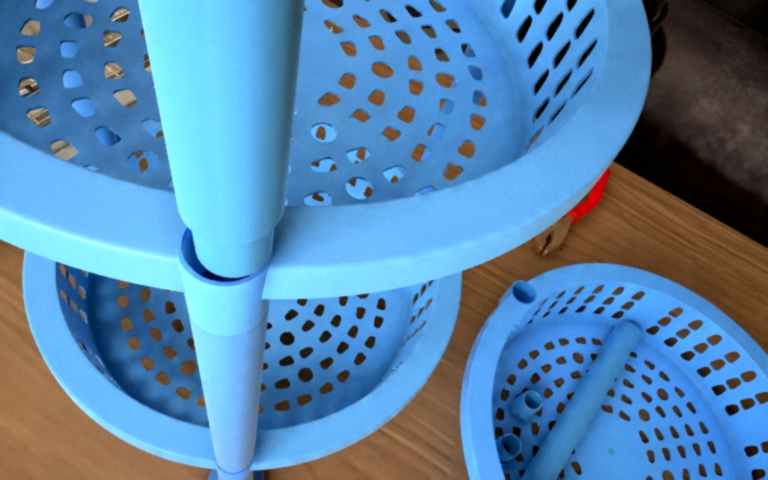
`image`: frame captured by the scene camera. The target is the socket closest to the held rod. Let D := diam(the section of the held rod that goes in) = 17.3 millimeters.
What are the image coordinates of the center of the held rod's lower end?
[234, 245]
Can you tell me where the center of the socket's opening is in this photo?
[226, 243]
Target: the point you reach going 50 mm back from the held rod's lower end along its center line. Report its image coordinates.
[227, 86]
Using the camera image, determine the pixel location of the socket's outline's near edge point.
[227, 281]
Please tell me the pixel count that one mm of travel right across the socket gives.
4.4
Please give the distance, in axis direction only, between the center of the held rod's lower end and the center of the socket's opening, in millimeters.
1.4 mm
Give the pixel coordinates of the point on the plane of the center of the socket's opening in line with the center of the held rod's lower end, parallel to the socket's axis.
[234, 249]
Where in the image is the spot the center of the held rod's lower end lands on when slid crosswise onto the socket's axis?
[226, 240]
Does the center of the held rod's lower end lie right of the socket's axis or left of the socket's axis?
Right
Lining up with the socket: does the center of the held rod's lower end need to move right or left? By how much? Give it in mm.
Left, 1.7 mm
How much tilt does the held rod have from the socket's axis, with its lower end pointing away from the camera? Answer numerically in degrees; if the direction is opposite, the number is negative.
1
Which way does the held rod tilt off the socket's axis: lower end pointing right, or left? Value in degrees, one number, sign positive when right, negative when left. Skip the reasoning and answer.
1
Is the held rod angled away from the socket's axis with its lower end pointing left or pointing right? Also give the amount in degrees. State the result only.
Right, 1 degree
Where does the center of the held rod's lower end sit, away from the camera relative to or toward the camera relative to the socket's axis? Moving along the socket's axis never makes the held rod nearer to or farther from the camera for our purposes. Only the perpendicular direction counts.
Toward
